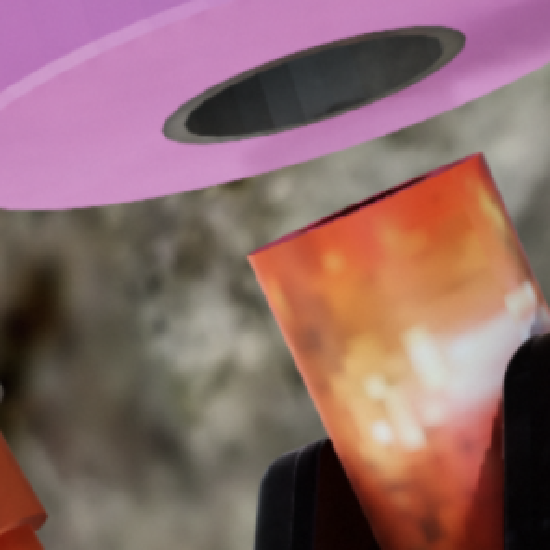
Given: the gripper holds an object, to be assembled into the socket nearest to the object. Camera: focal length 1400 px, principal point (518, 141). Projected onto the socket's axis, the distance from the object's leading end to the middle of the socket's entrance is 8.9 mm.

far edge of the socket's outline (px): (326, 115)
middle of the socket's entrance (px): (317, 88)
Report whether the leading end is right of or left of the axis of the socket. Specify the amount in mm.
right, 0.8 mm
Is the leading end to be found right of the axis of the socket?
yes
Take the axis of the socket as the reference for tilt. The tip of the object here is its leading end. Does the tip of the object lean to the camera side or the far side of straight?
It leans to the camera side, by 10°.
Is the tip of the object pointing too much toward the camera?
Yes
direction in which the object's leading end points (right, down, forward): [-0.40, -0.92, -0.04]
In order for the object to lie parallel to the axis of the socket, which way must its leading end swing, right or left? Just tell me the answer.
right
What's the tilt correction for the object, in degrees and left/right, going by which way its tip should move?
6° right
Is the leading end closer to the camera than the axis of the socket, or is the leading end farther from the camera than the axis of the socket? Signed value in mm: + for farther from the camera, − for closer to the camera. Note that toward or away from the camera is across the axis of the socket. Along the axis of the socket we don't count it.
1.8
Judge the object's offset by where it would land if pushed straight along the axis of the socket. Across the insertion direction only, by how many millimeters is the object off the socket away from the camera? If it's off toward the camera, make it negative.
+1.8 mm
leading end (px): (365, 202)
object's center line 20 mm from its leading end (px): (474, 449)
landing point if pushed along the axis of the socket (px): (328, 90)
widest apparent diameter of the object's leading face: 258 px
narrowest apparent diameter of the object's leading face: 9 px
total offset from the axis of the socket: 1.9 mm
